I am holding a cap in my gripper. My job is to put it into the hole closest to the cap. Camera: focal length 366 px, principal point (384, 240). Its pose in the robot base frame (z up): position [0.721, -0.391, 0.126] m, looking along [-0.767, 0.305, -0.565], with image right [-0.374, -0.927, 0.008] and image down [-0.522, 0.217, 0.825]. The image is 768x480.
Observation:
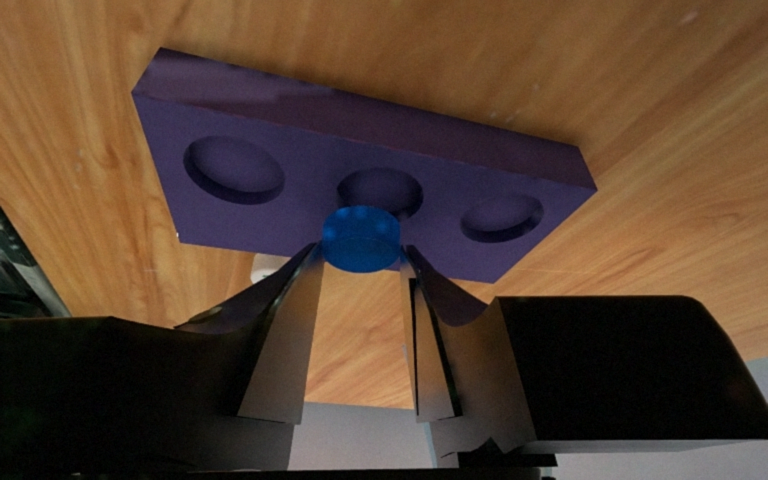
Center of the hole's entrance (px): (379, 199)
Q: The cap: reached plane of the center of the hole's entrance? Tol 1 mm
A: No
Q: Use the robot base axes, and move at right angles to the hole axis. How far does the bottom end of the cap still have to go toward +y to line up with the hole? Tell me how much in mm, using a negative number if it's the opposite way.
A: -7.3
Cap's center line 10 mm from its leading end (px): (361, 251)
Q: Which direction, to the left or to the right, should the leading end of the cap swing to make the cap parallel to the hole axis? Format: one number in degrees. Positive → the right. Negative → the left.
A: 0
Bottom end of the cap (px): (361, 230)
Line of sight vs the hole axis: 49°
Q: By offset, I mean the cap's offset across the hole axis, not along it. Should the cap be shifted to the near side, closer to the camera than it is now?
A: Yes
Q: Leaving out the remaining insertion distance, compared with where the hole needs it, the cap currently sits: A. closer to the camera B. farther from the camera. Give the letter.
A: B
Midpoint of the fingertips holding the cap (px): (361, 239)
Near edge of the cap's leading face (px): (361, 205)
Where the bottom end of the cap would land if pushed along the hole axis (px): (362, 203)
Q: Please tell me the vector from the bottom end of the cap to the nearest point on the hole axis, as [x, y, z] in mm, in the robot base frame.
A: [-0.4, -7.3, 0.0]
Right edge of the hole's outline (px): (423, 200)
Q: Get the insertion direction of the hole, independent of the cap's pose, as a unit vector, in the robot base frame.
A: [0.00, 0.00, -1.00]
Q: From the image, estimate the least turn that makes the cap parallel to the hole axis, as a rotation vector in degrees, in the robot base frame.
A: [0, 0, 0]
